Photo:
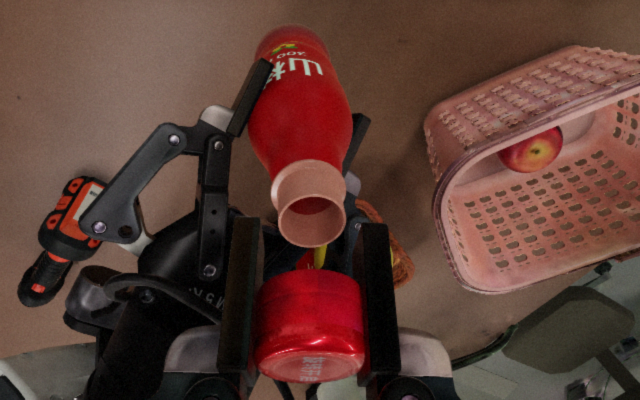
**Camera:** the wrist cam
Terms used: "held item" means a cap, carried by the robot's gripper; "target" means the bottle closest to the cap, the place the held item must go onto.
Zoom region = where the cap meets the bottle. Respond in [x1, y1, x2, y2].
[140, 120, 420, 400]
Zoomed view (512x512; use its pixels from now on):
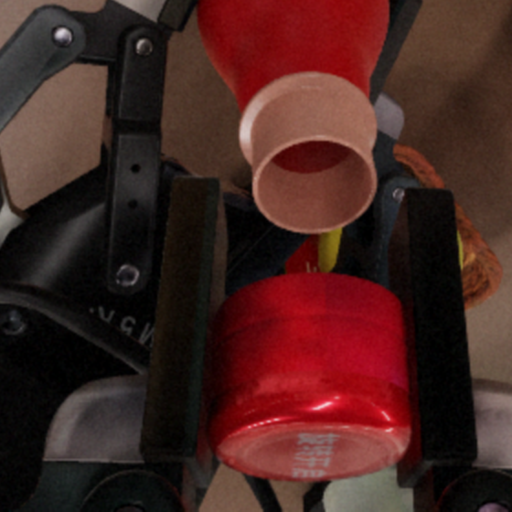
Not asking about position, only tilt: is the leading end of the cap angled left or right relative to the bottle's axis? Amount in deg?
4 deg right
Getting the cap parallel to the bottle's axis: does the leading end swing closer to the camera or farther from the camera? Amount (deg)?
14 deg farther
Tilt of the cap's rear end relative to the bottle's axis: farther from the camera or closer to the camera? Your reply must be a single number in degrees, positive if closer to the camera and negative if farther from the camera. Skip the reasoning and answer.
-14
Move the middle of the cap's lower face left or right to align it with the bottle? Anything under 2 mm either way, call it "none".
Right
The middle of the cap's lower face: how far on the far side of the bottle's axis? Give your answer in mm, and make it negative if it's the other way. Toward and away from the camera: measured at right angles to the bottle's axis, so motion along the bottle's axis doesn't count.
-4.3
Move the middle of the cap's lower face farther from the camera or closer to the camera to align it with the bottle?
Farther
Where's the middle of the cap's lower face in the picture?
[311, 320]
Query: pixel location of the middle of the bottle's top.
[315, 188]
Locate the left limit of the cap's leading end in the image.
[215, 324]
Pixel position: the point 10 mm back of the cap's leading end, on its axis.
[312, 386]
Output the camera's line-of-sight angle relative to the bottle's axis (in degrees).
39
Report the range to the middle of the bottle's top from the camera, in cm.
14.0 cm
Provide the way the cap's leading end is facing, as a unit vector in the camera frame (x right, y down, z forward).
[-0.03, -0.77, 0.64]
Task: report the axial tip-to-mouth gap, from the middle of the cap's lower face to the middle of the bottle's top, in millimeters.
35.4
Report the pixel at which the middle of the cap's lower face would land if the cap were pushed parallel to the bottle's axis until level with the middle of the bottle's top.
[299, 171]
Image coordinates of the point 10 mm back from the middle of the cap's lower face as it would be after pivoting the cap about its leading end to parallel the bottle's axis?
[315, 377]
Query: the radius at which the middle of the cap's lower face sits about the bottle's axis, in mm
5.0
